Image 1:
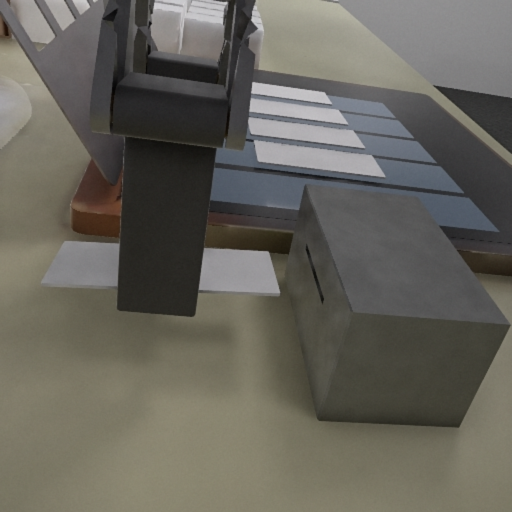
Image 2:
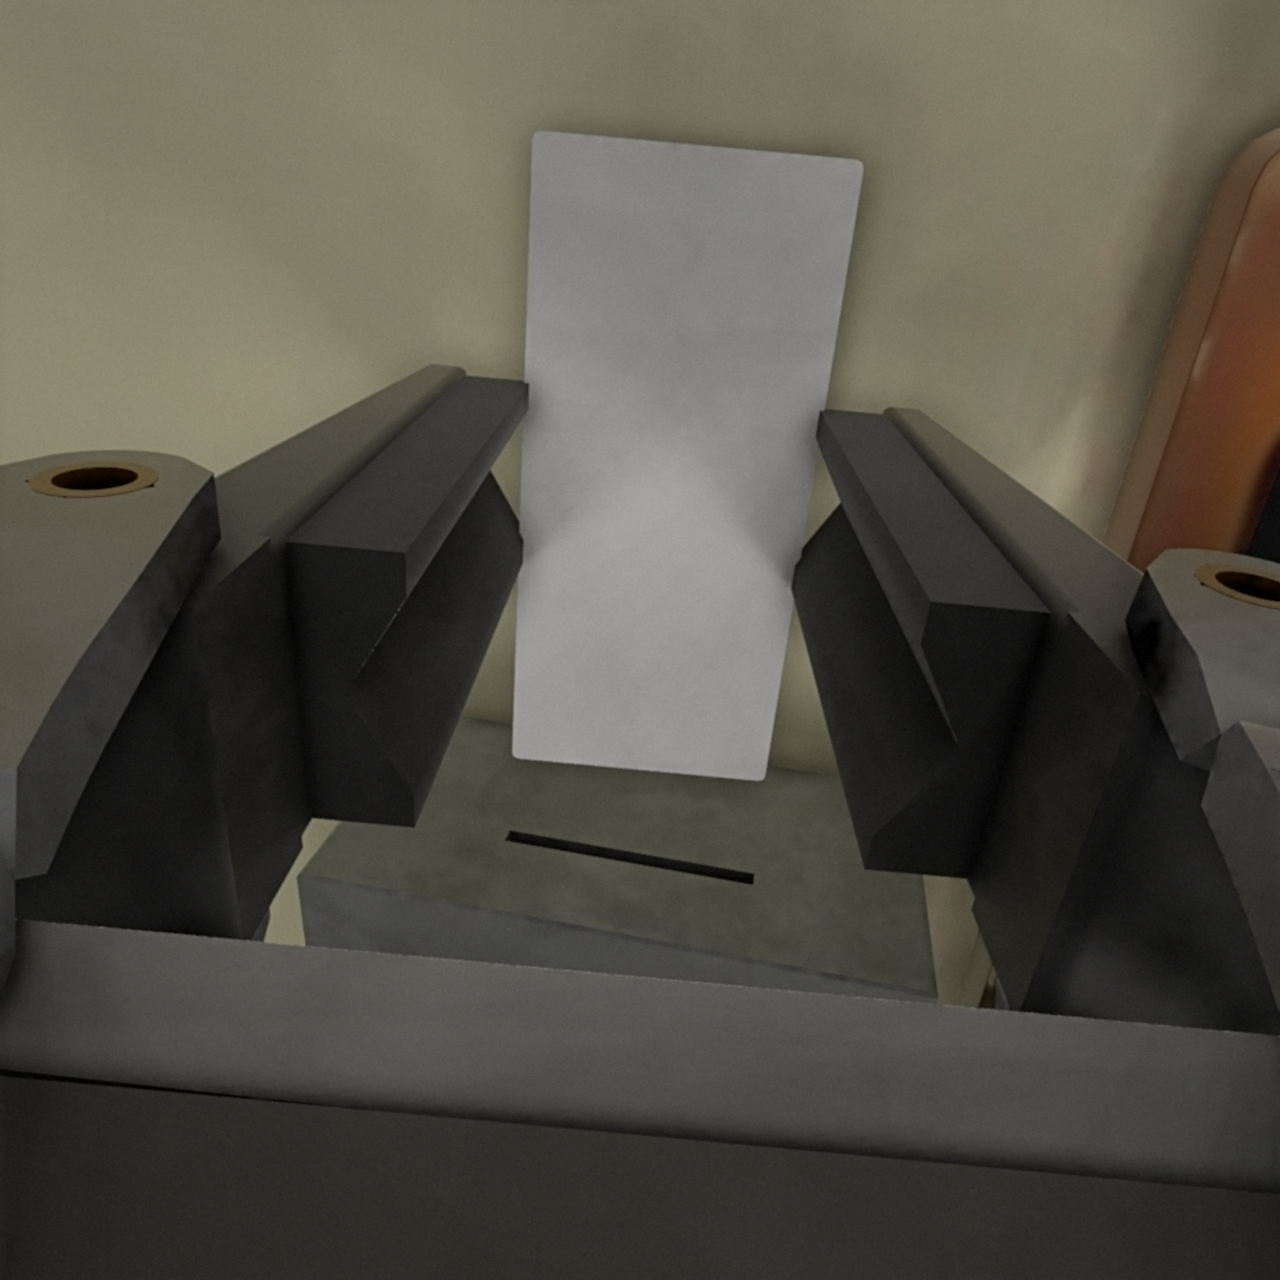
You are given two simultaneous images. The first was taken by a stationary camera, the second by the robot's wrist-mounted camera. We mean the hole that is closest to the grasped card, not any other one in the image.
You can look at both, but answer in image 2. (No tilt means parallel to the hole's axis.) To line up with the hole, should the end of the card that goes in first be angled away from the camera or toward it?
away
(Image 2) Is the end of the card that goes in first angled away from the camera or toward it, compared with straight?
toward
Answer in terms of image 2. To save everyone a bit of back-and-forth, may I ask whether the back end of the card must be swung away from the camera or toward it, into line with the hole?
Toward
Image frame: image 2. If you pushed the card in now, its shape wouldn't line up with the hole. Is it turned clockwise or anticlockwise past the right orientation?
It's turned anticlockwise past it.
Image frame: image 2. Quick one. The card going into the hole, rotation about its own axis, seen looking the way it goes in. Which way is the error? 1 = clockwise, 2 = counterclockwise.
2
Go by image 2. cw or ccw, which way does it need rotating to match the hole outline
cw
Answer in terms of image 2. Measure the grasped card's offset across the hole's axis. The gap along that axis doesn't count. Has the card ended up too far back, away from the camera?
Yes
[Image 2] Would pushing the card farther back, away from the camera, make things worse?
Yes
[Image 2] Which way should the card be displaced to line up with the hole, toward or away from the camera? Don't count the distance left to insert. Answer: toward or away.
toward
